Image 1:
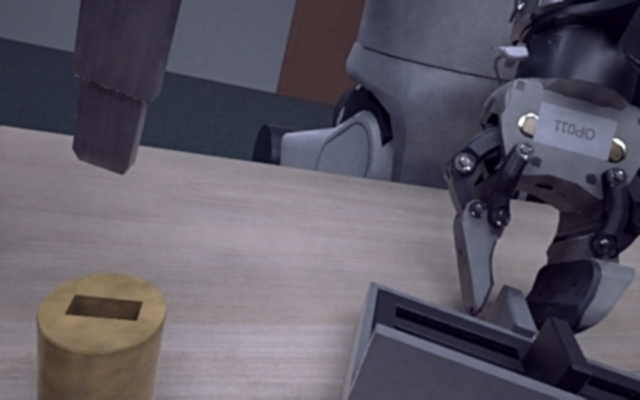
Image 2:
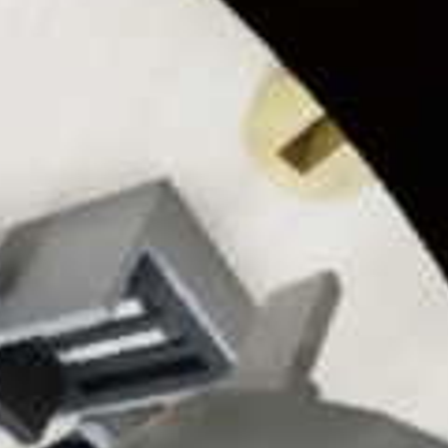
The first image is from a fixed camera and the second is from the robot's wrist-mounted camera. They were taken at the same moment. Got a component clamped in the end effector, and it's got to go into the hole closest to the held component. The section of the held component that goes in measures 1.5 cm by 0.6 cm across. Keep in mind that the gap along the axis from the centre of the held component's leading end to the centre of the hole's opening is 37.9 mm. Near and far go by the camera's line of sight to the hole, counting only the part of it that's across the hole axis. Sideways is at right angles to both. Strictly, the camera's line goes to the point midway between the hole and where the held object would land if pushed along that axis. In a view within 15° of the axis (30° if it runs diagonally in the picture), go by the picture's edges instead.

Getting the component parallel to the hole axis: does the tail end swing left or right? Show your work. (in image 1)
Leading end at x=102, y=166
30 mm back along its center line: x=126, y=34
If it were straight, that would be at x=110, y=24
The difference has a component of 16.6 px right
At about 5.96 px/mm, that's 16.6 / 5.96 = 2.8 mm
Its tail end leans asin(2.8 / 30) = 5° that way, so its leading end points left
So: Left
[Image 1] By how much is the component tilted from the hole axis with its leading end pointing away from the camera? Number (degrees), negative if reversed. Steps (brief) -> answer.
If it were straight, the component would be seen about 65° from end-on
It's seen about 57° from end-on
Its tail end leans 65 - 57 = 8° towards the camera, so its leading end points away from the camera
So: 8
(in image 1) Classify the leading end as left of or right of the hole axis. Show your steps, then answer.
Leading end at x=102, y=166, hole at x=105, y=307
Gap along the axis ≈ 37.9 mm
Pushed straight in, it lands at x=94, y=302
Its miss has a component of 11.7 px left
Scale that way ≈ 4.41 px/mm
Offset = 11.7 / 4.41 = 2.7 mm
So: Left
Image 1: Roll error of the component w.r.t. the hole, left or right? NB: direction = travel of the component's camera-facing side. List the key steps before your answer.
Across its leading end, its midline runs from x=77, y=158 to x=127, y=175
Matched to the hole, that would run from x=75, y=159 to x=128, y=173
So it's rolled about 8° left
So: Left
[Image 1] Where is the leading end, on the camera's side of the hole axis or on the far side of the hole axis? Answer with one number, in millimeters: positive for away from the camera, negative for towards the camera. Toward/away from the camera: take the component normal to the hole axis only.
2.4
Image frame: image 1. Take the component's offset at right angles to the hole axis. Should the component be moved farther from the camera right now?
No
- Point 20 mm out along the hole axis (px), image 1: x=110, y=241
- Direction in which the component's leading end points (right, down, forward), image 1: [-0.39, 0.79, 0.48]
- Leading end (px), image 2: x=310, y=279
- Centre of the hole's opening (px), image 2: x=317, y=141
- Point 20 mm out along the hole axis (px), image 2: x=303, y=207
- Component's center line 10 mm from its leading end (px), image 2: x=288, y=329
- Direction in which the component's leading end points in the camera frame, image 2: [0.31, -0.59, 0.75]
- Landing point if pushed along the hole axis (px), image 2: x=335, y=138
